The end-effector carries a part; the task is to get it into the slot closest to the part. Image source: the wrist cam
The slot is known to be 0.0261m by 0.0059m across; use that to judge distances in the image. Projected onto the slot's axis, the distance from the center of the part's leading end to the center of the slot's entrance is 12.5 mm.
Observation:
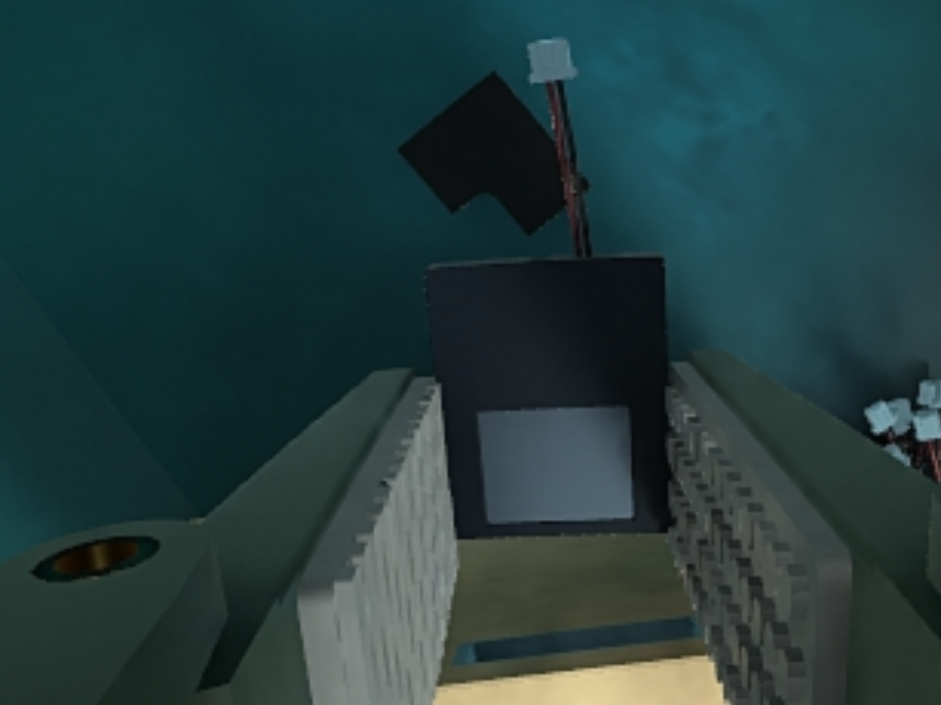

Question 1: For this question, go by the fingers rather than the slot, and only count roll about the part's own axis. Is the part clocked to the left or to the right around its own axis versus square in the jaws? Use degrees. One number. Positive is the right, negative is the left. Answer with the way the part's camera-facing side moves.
-5
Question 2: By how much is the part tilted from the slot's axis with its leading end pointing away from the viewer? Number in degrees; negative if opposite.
4
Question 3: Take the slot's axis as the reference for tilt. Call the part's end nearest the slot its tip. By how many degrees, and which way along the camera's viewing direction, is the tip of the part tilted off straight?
4° away from the camera
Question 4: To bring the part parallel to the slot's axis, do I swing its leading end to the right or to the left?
right
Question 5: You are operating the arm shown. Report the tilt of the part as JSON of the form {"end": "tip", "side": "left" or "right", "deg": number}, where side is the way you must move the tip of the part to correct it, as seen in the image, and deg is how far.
{"end": "tip", "side": "right", "deg": 6}
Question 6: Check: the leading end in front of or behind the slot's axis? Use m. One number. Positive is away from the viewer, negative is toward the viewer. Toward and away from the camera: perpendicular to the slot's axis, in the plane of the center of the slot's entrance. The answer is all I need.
0.003
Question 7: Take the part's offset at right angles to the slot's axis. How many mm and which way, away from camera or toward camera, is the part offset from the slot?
3 mm away from the camera.
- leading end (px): (561, 529)
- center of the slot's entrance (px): (579, 639)
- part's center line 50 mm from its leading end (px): (531, 73)
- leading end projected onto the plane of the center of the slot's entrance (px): (578, 630)
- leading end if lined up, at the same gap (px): (562, 536)
